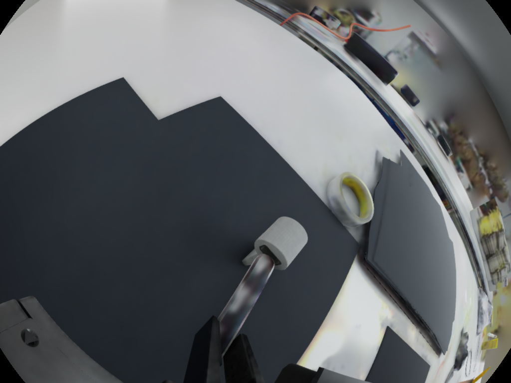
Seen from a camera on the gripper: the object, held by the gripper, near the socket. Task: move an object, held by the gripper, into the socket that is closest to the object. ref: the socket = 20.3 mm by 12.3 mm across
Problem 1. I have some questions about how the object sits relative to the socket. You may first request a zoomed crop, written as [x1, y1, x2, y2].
[220, 230, 320, 330]
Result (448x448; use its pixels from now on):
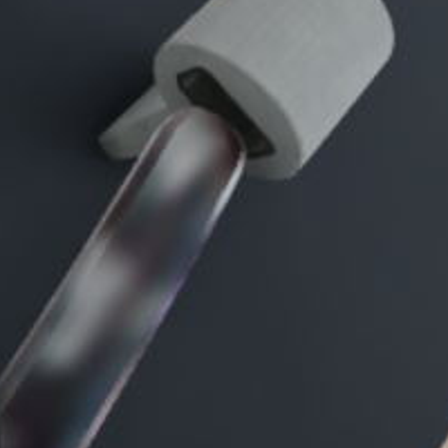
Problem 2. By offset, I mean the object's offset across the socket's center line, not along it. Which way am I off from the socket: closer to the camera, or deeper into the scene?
Deeper into the scene.
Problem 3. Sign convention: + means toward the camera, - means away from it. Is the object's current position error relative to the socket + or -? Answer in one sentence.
The error is -.
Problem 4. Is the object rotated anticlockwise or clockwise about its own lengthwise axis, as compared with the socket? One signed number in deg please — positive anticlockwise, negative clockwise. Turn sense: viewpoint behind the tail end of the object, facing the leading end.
8.8
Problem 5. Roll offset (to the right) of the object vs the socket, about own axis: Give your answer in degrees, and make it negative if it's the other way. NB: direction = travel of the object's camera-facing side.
-8.8
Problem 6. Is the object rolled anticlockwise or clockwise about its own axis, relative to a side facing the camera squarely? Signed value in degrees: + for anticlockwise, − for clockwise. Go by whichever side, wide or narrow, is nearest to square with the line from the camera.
-12.0
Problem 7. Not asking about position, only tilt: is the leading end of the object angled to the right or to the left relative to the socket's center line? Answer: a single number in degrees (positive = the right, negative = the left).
-12.5
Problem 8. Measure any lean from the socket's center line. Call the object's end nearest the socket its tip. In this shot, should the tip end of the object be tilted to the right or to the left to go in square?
It should be tilted to the right.
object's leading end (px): (215, 122)
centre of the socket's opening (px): (224, 114)
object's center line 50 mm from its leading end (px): (92, 333)
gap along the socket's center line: 1 mm
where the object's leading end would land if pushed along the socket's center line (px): (218, 118)
